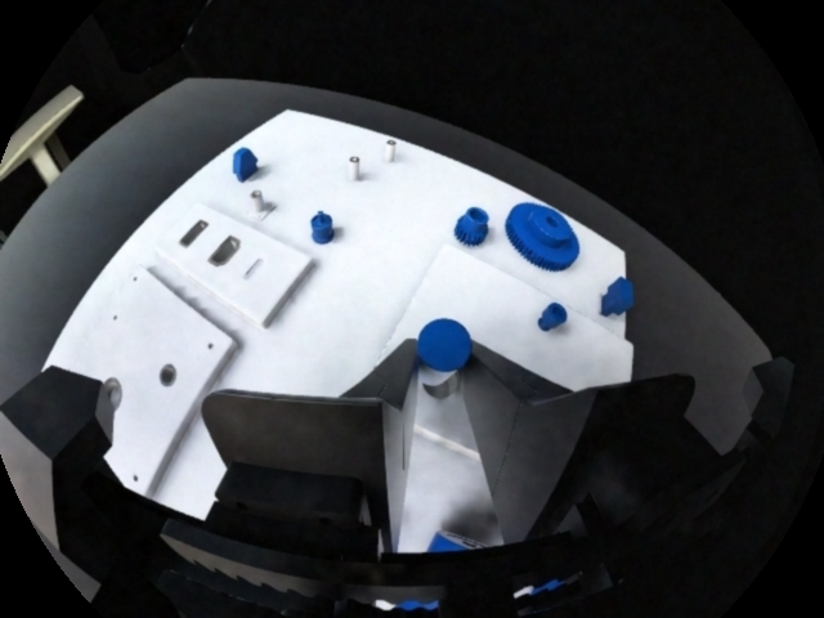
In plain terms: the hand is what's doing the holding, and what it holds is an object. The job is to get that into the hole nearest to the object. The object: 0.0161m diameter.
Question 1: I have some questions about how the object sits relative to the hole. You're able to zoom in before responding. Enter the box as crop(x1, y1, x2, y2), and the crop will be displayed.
crop(340, 270, 490, 420)
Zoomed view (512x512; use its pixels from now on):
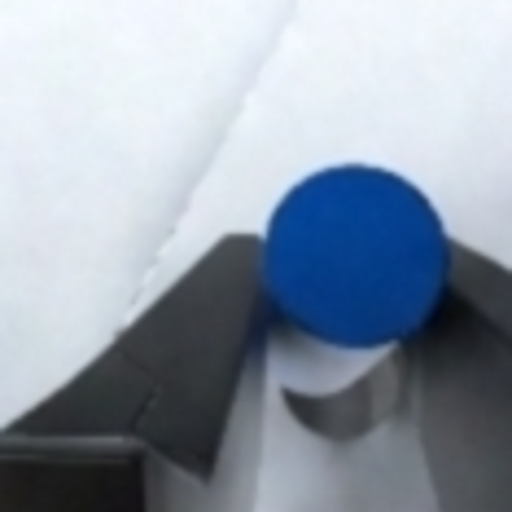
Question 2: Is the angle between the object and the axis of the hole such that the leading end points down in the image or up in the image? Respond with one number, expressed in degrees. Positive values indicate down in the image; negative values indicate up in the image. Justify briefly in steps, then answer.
Leading end at [314, 334]
30 mm back along its center line: [335, 294]
If it were straight, that would be at [373, 253]
The difference has a component of 40.5 px down in the image
At about 9.11 px/mm, that's 40.5 / 9.11 = 4.4 mm
Its top leans asin(4.4 / 30) = 8° that way, so its leading end points up in the image
Final answer: -8
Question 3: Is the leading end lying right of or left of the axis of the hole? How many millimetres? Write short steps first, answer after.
Leading end at [314, 334], hole at [340, 380]
Gap along the axis ≈ 10.1 mm
Pushed straight in, it lands at [299, 354]
Its miss has a component of 39.8 px left
Scale that way ≈ 6.95 px/mm
Offset = 39.8 / 6.95 = 5.7 mm
Final answer: 5.7 mm left
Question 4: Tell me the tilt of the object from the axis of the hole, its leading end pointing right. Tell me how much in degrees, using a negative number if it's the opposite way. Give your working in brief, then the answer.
Leading end at [314, 334]
30 mm back along its center line: [335, 294]
If it were straight, that would be at [373, 253]
The difference has a component of 37.7 px left
At about 9.32 px/mm, that's 37.7 / 9.32 = 4.0 mm
Its top leans asin(4.0 / 30) = 8° that way, so its leading end points right
Final answer: 8
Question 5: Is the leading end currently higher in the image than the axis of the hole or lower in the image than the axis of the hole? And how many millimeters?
3.5 mm higher
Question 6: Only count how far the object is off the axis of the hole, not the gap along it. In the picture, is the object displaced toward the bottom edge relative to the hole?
No
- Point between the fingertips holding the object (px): [318, 280]
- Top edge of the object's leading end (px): [313, 274]
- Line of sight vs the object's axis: 9°
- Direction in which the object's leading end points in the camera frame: [-0.01, 0.33, 0.94]
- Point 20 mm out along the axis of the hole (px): [377, 341]
